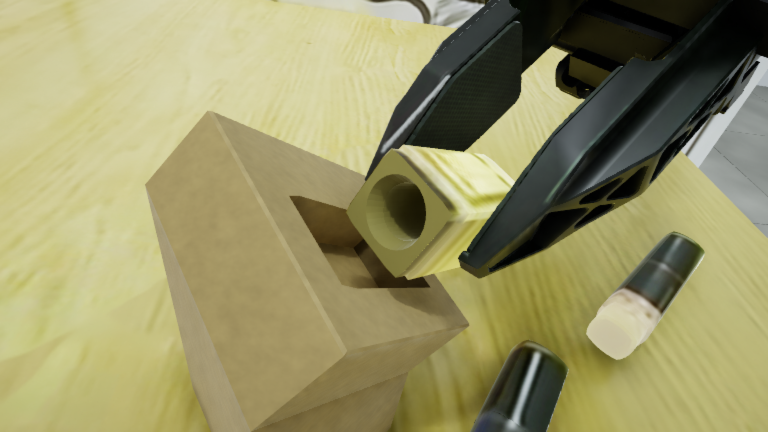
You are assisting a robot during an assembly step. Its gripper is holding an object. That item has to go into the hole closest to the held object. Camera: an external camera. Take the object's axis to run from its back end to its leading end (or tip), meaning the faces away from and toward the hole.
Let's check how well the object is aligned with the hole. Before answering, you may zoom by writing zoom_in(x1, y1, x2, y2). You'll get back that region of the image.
zoom_in(210, 42, 600, 432)
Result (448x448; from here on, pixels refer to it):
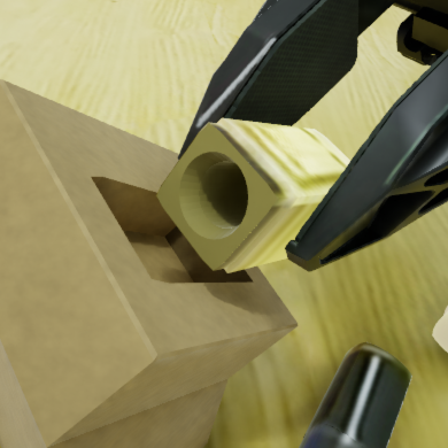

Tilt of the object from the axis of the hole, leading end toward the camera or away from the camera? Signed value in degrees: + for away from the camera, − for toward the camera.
13

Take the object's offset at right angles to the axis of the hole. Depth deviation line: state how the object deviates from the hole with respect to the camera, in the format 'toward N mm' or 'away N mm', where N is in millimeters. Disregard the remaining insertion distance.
away 8.5 mm

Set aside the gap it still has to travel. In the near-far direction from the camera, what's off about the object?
It's too far from the camera.

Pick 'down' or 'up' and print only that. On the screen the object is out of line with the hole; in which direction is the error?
down

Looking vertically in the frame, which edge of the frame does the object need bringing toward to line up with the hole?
The top edge

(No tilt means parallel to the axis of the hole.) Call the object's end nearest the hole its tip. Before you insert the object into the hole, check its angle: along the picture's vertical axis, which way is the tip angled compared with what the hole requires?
Down

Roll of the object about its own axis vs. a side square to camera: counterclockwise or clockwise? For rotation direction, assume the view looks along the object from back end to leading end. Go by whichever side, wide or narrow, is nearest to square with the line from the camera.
clockwise
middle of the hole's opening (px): [181, 234]
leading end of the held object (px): [242, 226]
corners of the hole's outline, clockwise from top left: [88, 172], [199, 203], [253, 282], [154, 283]
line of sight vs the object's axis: 63°
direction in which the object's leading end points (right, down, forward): [-0.52, 0.71, 0.47]
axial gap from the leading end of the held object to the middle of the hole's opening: 0.87 cm
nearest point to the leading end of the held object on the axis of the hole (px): [211, 207]
